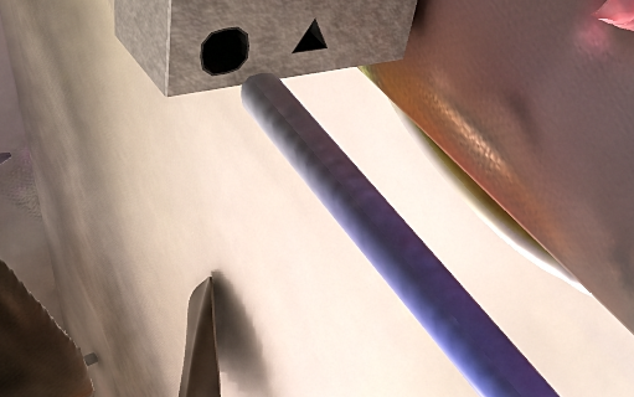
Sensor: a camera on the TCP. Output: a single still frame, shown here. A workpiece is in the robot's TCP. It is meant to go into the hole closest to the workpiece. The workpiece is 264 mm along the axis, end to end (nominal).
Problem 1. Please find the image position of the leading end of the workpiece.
(258, 88)
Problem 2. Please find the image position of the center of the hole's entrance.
(225, 51)
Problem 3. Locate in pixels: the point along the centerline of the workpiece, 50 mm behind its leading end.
(403, 260)
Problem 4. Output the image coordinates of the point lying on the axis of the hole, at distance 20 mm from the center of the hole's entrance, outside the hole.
(285, 118)
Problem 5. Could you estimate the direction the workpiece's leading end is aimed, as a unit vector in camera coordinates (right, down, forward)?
[-0.55, -0.60, 0.59]
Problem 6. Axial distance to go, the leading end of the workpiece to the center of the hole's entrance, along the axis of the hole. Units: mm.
10 mm
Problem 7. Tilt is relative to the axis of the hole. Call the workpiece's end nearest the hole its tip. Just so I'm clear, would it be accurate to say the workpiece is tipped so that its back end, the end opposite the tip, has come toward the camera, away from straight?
Yes
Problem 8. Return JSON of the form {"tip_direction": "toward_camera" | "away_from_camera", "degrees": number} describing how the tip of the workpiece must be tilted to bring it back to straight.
{"tip_direction": "toward_camera", "degrees": 10}
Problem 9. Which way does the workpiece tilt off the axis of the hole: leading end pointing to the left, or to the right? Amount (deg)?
right, 1°
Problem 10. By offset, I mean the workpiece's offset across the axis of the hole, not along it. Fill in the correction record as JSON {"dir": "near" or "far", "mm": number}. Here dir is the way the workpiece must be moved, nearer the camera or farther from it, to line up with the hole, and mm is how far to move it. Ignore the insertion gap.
{"dir": "near", "mm": 2}
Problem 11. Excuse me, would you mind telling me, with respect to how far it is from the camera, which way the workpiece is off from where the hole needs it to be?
Too far from the camera
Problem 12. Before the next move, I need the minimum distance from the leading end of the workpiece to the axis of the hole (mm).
2 mm
